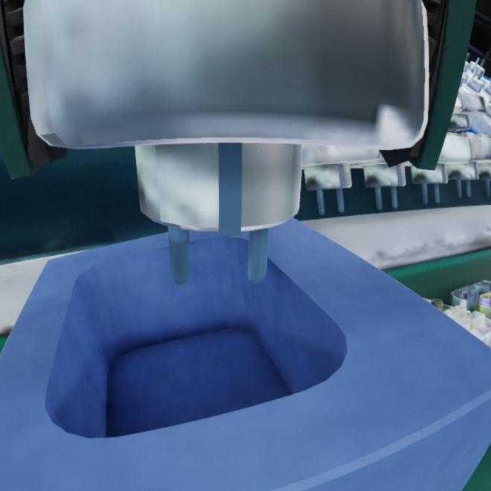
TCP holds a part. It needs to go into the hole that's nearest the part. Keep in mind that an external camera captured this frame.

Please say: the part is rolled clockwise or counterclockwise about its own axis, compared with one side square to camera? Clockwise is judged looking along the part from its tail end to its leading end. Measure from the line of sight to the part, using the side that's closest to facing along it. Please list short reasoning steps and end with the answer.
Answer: Across its leading end, its midline runs from (173, 284) to (263, 281)
Square to the camera, that would run from (173, 282) to (264, 283)
So it's rolled about 6° counterclockwise
Answer: Counterclockwise
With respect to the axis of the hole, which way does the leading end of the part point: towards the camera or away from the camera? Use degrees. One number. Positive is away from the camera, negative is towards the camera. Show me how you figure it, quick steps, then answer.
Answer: If it were straight, the part would be seen about 64° from end-on
It's seen about 63° from end-on
Its tail end leans 64 - 63 = 1° towards the camera, so its leading end points away from the camera
Answer: 1
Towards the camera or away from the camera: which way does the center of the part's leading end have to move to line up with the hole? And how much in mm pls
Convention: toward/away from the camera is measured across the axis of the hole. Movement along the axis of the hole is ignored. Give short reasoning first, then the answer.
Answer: Leading end at (218, 282), hole at (175, 299)
Gap along the axis ≈ 1.7 mm
Pushed straight in, it lands at (219, 288)
Its miss has a component of 2.7 px away from the camera
Scale that way ≈ 1.83 px/mm
Offset = 2.7 / 1.83 = 1.5 mm
Answer: 1.5 mm towards
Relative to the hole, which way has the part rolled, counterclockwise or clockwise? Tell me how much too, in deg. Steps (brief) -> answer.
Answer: Across its leading end, its midline runs from (173, 284) to (263, 281)
Matched to the hole, that would run from (173, 287) to (261, 278)
So it's rolled about 9° clockwise
Answer: 9° clockwise
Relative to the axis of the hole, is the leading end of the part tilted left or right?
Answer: Left
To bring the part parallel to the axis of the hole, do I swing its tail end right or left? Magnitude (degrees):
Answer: 8° left
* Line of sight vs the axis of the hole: 63°
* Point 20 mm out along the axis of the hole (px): (160, 221)
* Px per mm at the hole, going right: 4.0
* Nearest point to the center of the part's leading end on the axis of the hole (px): (174, 293)
